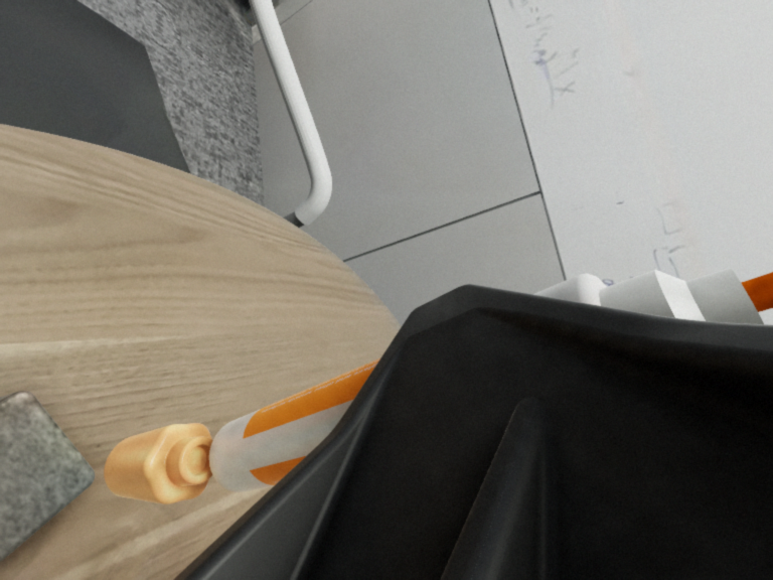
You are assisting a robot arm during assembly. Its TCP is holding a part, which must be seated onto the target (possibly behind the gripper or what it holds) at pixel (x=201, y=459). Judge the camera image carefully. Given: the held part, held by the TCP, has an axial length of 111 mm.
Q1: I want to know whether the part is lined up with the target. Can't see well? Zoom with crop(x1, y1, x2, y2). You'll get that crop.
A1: crop(160, 310, 430, 580)
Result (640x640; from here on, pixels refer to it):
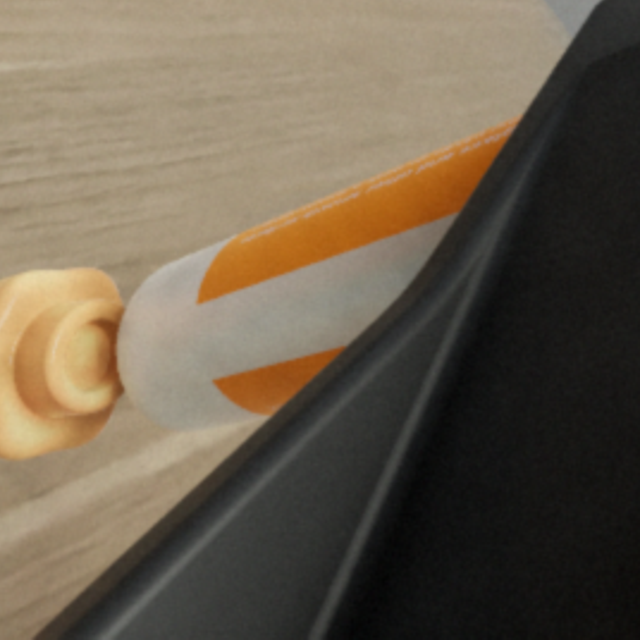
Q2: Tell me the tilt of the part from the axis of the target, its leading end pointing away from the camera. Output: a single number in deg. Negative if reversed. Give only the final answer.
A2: 12
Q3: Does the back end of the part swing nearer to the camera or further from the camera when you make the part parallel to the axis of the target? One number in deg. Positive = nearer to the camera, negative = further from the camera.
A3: -12
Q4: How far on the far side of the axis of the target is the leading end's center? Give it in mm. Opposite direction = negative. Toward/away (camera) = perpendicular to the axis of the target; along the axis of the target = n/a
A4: 8.6
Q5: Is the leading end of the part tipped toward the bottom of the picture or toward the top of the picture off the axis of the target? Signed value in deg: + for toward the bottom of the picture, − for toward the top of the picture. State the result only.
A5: 6
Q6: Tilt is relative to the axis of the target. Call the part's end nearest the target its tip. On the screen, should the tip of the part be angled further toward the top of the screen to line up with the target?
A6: Yes
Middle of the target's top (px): (98, 355)
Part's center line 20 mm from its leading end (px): (300, 309)
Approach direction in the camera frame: [-0.85, 0.25, 0.46]
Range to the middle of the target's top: 11.4 cm
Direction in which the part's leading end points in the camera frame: [-0.71, 0.39, 0.58]
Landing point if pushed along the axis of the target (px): (168, 343)
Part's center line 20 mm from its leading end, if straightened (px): (335, 329)
